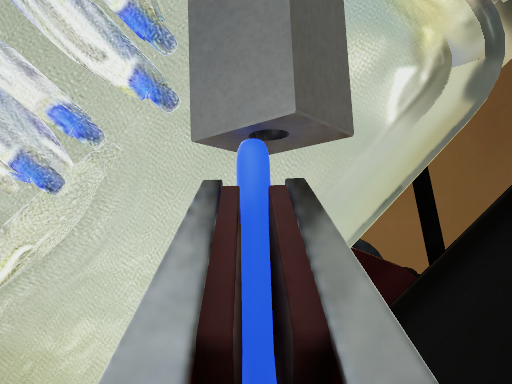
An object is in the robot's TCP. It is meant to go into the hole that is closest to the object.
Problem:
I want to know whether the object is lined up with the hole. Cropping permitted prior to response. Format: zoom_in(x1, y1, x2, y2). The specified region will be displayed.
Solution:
zoom_in(110, 50, 340, 280)
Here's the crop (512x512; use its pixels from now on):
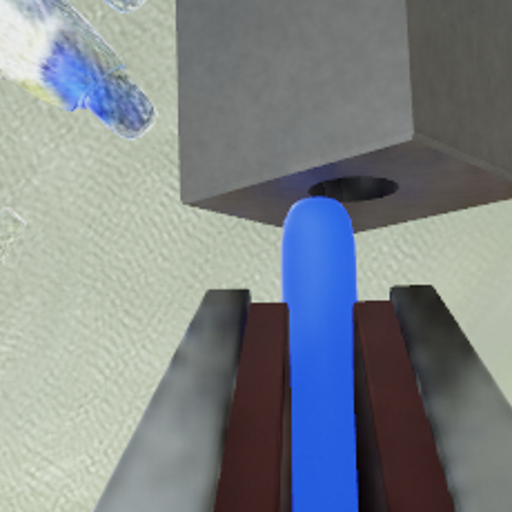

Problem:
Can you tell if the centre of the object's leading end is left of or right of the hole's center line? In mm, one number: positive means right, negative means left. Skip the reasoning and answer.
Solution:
-3.4

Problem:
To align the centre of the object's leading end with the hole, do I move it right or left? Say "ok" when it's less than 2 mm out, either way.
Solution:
Right

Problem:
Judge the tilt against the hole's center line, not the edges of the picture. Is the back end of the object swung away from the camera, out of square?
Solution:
No

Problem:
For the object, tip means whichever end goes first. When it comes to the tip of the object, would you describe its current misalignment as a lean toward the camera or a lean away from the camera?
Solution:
Away

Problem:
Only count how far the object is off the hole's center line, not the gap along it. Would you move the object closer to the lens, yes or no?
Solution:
No

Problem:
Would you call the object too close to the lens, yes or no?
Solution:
Yes

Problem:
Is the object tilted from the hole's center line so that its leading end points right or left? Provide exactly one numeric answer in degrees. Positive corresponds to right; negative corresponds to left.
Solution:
1

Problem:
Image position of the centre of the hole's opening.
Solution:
(353, 189)

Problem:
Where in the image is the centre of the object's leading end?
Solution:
(317, 205)

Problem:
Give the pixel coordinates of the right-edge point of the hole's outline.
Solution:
(399, 187)

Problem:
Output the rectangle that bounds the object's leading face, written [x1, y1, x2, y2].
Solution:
[284, 189, 349, 221]

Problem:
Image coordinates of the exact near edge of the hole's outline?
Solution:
(353, 176)

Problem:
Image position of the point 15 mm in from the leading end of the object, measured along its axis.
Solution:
(321, 363)

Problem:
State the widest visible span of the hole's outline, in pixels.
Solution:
91

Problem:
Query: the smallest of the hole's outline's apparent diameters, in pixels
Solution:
25

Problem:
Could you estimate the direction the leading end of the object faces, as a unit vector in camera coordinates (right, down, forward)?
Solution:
[-0.03, -0.92, 0.40]

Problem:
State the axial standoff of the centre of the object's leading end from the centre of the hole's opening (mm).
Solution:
2.3

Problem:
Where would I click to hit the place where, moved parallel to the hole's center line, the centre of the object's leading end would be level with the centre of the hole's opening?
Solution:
(316, 180)

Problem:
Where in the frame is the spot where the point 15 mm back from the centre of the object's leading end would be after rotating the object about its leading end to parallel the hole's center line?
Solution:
(324, 373)

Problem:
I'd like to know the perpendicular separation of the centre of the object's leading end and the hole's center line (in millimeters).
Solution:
4.9
